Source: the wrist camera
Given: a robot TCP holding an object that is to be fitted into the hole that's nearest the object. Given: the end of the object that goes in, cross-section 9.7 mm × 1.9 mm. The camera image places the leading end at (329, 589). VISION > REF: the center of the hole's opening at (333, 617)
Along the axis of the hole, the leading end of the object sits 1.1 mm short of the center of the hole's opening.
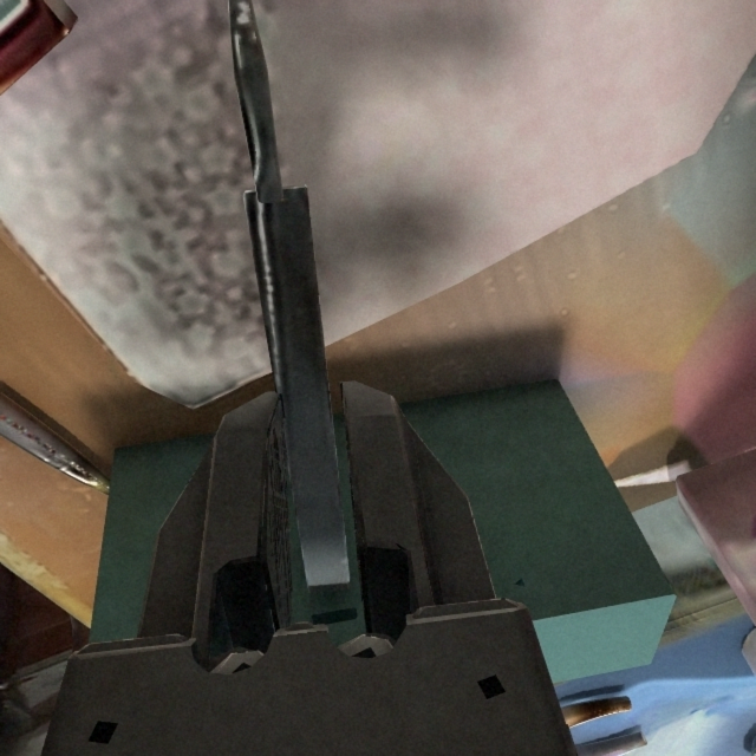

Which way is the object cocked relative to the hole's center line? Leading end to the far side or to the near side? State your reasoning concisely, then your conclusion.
If it were straight, the object would be seen about 34° from end-on
It's seen about 37° from end-on
Its back end leans 37 - 34 = 3° to the far side, so its leading end points to the near side
Answer: Near side

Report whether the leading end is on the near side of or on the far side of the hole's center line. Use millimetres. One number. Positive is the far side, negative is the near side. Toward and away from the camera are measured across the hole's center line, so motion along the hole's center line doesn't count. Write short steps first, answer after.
Leading end at (329, 589), hole at (333, 617)
Gap along the axis ≈ 1.1 mm
Pushed straight in, it lands at (330, 592)
Its miss has a component of 25.3 px to the far side
Scale that way ≈ 3.88 px/mm
Offset = 25.3 / 3.88 = 6.5 mm
Answer: +6.5

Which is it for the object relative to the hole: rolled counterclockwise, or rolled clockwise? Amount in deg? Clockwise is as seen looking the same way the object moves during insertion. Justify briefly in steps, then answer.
Across its leading end, its midline runs from (308, 591) to (350, 587)
Matched to the hole, that would run from (308, 592) to (350, 585)
So it's rolled about 5° clockwise
Answer: Clockwise, 5°

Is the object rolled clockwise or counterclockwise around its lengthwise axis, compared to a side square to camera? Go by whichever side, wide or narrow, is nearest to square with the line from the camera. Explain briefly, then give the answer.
Across its leading end, its midline runs from (308, 591) to (350, 587)
Square to the camera, that would run from (308, 592) to (350, 585)
So it's rolled about 5° clockwise
Answer: Clockwise
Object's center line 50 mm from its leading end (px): (306, 423)
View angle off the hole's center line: 32°
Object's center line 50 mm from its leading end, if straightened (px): (303, 435)
